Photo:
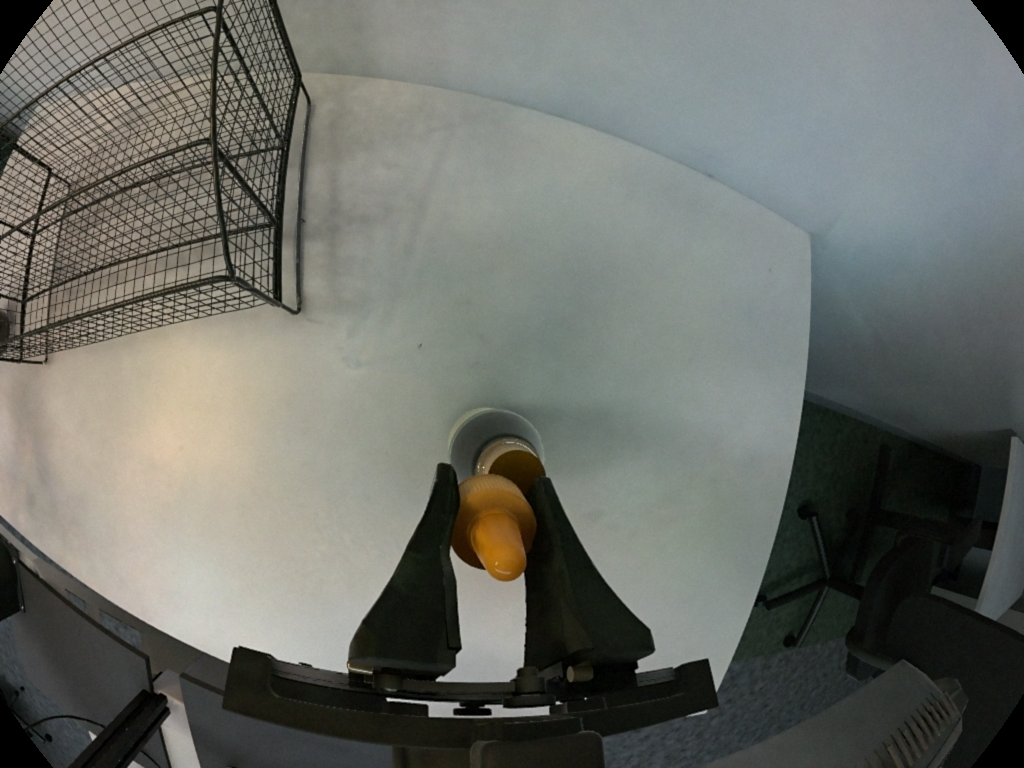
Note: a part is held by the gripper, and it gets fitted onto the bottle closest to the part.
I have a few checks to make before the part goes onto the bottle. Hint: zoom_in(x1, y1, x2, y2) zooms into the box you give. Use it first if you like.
zoom_in(350, 420, 600, 670)
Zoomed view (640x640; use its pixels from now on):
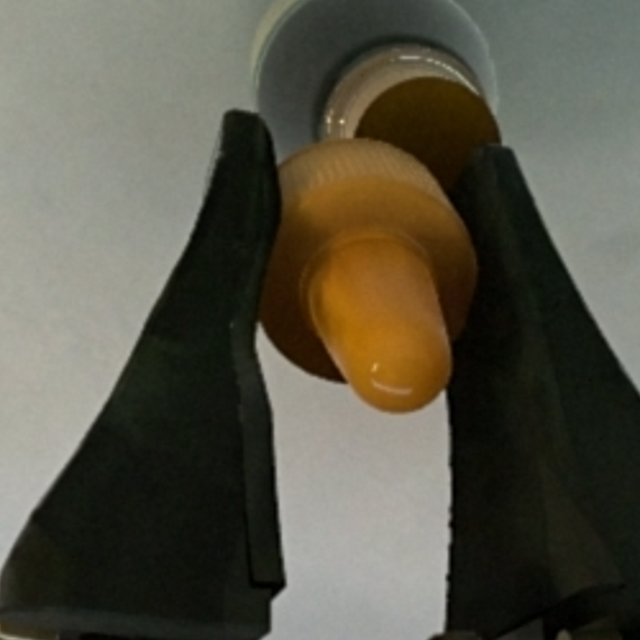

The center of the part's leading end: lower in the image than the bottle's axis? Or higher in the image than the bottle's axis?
lower

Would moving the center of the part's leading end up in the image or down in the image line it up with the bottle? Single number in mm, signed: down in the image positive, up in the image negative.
-8.8

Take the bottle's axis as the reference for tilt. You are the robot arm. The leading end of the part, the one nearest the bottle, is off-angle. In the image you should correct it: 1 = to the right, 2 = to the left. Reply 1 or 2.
1

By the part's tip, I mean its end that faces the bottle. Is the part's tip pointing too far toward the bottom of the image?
No

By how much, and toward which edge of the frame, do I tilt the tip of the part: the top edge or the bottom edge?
5° toward the bottom edge
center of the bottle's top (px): (427, 152)
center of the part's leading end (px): (347, 237)
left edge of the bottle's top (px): (350, 154)
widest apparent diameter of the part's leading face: 210 px
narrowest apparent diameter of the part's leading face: 193 px
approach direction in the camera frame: [-0.16, 0.04, 0.99]
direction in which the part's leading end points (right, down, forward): [-0.20, -0.04, 0.98]
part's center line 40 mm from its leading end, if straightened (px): (382, 332)
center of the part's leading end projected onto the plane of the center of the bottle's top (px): (335, 206)
